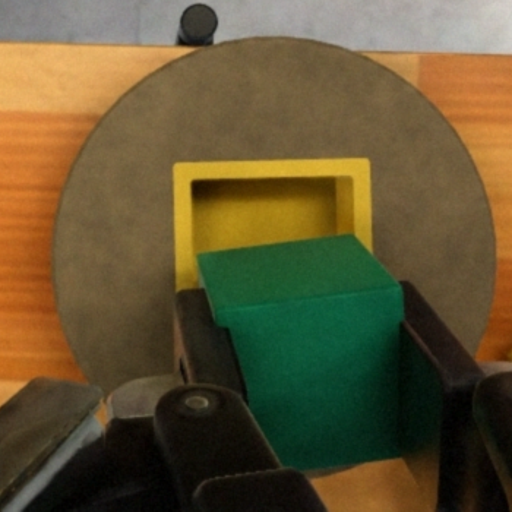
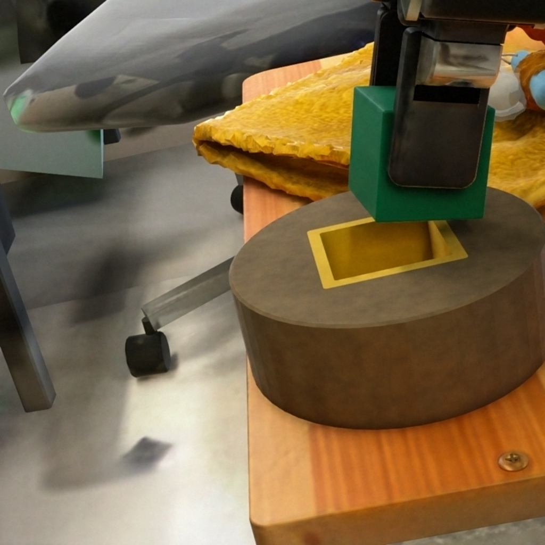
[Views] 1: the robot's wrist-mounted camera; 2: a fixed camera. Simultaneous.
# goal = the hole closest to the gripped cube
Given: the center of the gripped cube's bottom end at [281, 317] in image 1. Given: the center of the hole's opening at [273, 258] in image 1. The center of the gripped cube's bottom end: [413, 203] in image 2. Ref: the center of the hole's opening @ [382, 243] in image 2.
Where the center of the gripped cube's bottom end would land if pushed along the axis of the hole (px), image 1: [274, 310]

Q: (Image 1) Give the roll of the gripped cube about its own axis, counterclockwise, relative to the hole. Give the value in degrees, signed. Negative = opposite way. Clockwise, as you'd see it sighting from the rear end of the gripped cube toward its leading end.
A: +5.7

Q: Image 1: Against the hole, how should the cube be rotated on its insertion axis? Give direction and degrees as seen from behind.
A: Clockwise 5.7°
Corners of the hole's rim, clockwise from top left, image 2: [319, 233], [426, 209], [453, 254], [334, 280]

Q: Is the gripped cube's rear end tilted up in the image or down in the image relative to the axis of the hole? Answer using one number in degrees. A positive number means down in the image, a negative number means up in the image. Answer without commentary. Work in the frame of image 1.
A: +13.1
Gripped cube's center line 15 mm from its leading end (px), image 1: [298, 349]
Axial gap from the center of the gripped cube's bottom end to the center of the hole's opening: 9.8 mm

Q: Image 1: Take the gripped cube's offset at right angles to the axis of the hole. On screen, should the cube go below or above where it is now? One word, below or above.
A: above

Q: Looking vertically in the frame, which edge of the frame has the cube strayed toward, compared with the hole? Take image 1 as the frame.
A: The bottom edge
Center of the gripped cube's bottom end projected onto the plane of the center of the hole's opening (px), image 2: [418, 235]
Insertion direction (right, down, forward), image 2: [0.20, 0.88, 0.44]

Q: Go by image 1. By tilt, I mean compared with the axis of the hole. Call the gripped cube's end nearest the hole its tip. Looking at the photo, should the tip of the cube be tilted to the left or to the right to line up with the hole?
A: To the right.
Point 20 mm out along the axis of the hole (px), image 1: [289, 268]
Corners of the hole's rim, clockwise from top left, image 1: [190, 179], [353, 175], [357, 338], [194, 342]
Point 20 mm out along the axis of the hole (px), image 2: [371, 176]
